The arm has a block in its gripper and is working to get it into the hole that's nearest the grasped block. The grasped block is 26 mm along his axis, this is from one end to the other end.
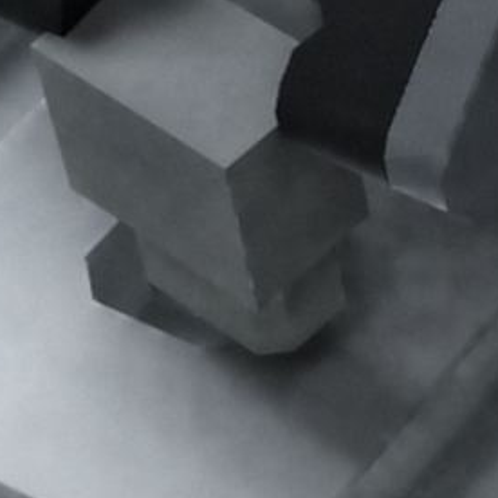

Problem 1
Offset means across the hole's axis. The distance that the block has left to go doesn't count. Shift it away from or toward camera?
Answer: Away
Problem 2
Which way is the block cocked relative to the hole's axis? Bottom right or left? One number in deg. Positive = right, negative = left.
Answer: +1.3
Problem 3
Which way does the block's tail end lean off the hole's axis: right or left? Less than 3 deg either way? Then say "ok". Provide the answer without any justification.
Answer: ok
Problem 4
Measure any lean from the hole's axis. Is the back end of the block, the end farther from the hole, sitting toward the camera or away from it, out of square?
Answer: Toward the camera
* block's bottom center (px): (237, 286)
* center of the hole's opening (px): (184, 283)
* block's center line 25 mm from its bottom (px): (186, 68)
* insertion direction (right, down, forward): [0.21, 0.68, 0.70]
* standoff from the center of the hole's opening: 4.4 mm
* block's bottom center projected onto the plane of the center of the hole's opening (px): (244, 324)
